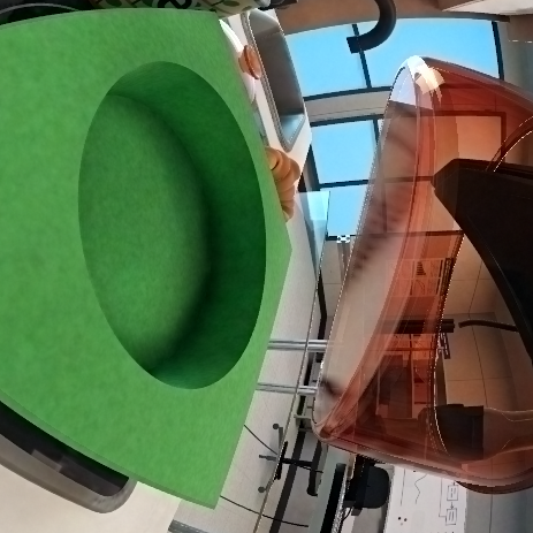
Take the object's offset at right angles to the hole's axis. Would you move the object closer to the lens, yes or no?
No
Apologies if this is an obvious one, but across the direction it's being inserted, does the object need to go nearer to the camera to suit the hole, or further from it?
further
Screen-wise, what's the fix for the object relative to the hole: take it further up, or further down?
Take it further up on the screen.
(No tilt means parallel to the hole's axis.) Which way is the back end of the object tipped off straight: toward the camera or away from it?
The back end is tipped away from the camera.
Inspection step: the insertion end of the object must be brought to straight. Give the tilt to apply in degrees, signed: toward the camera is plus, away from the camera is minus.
-5°
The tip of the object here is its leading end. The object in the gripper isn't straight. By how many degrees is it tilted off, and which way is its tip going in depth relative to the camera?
5°, tip toward the camera
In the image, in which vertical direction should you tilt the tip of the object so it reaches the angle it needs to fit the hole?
Down
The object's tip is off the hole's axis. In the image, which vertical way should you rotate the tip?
Down
